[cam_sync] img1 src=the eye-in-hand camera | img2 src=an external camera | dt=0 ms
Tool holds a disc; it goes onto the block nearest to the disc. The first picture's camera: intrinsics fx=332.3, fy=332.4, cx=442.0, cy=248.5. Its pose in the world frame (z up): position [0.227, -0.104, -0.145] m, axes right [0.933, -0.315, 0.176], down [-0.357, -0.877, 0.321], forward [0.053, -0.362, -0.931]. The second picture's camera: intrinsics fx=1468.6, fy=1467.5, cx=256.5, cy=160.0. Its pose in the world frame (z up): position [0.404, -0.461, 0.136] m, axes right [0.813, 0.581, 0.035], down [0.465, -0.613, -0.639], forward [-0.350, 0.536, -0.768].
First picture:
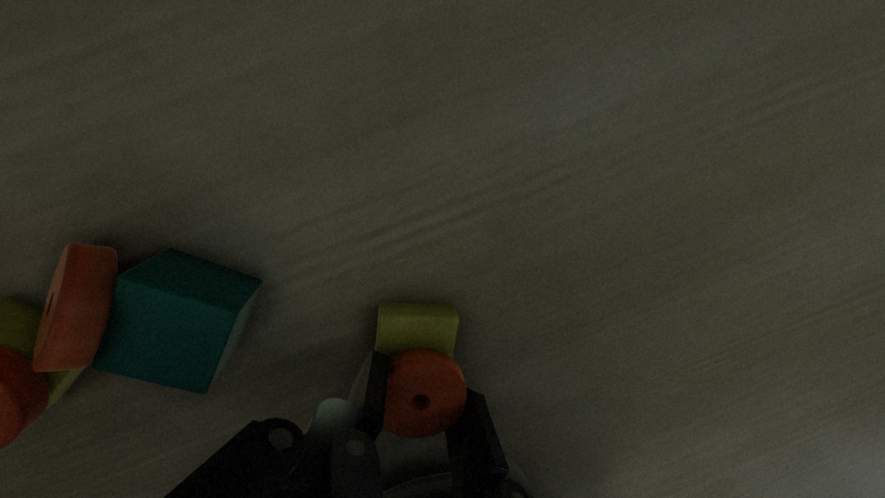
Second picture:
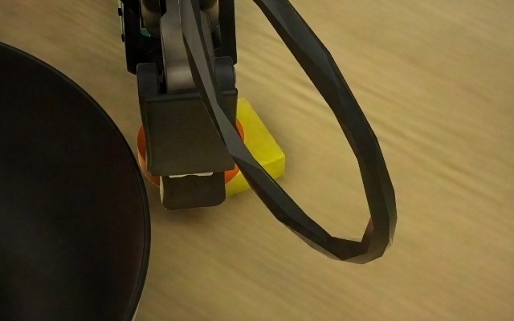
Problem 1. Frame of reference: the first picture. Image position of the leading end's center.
(419, 384)
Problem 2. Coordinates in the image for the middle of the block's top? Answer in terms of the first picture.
(416, 350)
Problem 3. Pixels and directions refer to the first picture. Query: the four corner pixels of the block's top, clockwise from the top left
(379, 315), (460, 317), (449, 381), (372, 381)
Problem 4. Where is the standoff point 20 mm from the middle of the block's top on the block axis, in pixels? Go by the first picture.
(422, 385)
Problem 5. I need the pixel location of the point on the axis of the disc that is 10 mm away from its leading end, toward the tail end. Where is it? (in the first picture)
(419, 402)
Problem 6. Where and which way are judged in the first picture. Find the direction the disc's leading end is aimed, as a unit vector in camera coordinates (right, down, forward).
[-0.10, -0.33, 0.94]
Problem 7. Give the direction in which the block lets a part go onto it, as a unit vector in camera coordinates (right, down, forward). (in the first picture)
[-0.18, -0.32, 0.93]
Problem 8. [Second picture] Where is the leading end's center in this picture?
(191, 156)
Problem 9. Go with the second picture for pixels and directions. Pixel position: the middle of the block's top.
(227, 138)
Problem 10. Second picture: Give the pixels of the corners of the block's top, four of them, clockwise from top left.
(169, 122), (245, 94), (287, 155), (209, 185)
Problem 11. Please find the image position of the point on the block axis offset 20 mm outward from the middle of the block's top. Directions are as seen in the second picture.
(228, 100)
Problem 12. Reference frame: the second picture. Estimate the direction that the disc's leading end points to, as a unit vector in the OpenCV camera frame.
[0.01, 0.68, 0.73]
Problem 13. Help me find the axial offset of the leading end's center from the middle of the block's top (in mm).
1.4 mm
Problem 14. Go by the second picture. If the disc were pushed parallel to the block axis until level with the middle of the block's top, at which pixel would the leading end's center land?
(191, 159)
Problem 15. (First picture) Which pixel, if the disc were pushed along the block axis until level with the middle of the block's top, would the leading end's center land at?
(418, 381)
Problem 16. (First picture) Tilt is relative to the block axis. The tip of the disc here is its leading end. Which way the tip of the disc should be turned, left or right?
It should be turned to the left.
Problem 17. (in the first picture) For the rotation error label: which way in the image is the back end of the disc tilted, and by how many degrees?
Left, 4.3°
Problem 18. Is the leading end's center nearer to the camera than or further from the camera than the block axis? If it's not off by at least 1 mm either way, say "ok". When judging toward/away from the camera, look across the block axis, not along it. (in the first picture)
further
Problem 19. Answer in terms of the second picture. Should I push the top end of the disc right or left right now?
Right
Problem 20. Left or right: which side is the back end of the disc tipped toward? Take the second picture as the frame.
Left
